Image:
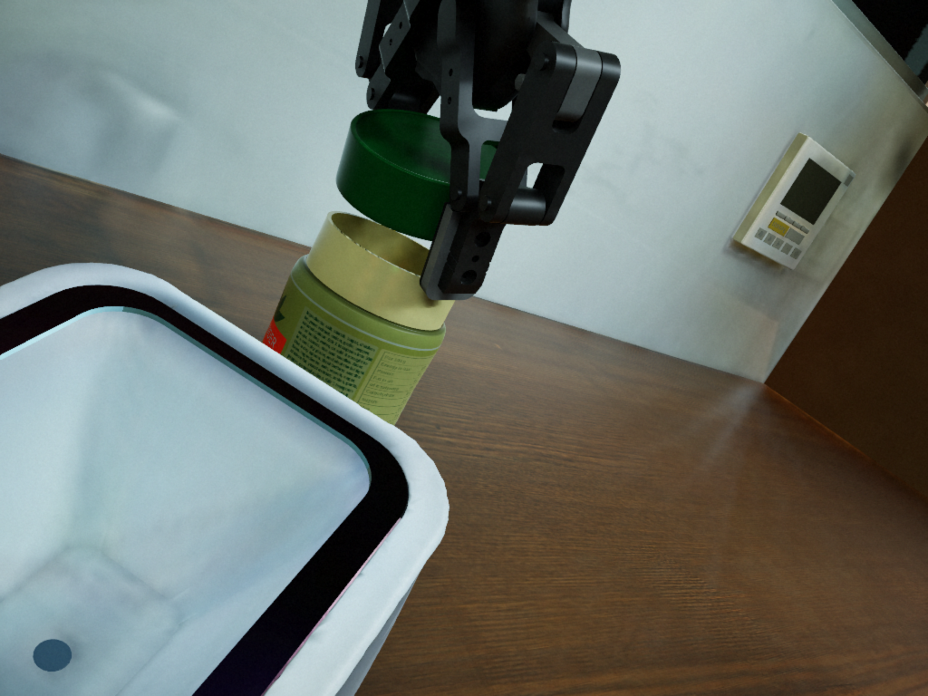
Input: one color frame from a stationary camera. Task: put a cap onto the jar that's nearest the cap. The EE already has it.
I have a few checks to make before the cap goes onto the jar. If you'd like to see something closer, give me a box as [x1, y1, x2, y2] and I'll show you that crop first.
[310, 90, 570, 350]
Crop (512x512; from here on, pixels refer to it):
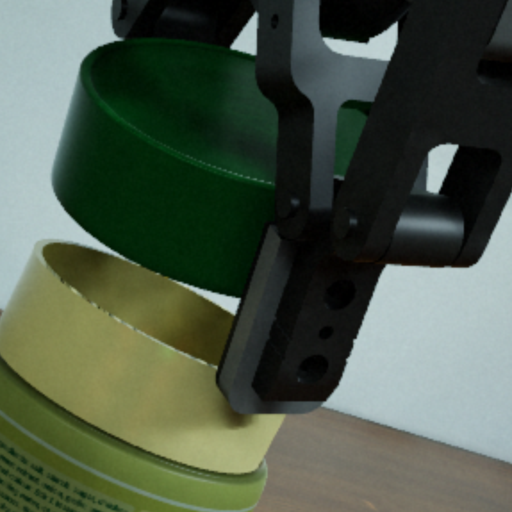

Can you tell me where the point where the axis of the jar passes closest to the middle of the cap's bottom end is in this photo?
[219, 215]

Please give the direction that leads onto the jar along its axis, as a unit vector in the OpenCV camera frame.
[-0.46, 0.84, 0.28]

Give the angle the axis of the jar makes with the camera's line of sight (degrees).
77.9°

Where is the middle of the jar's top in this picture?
[171, 311]

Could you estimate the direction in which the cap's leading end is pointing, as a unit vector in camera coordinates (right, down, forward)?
[-0.29, 0.79, 0.54]

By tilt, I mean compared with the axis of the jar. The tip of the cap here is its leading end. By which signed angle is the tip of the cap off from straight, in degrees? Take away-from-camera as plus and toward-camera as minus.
+16.1°

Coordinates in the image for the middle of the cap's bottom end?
[218, 214]

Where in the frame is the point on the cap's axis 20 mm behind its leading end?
[245, 123]

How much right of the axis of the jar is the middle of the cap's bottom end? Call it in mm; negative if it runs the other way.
-0.3

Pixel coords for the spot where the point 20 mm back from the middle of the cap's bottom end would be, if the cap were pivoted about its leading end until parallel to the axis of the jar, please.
[263, 124]

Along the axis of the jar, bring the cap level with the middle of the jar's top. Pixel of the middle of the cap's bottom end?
[170, 310]

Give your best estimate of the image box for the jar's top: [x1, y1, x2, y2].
[33, 239, 304, 387]

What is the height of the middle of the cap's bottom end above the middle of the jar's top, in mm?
22.1 mm

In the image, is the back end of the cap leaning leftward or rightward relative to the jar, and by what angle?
Leftward, 9.2°
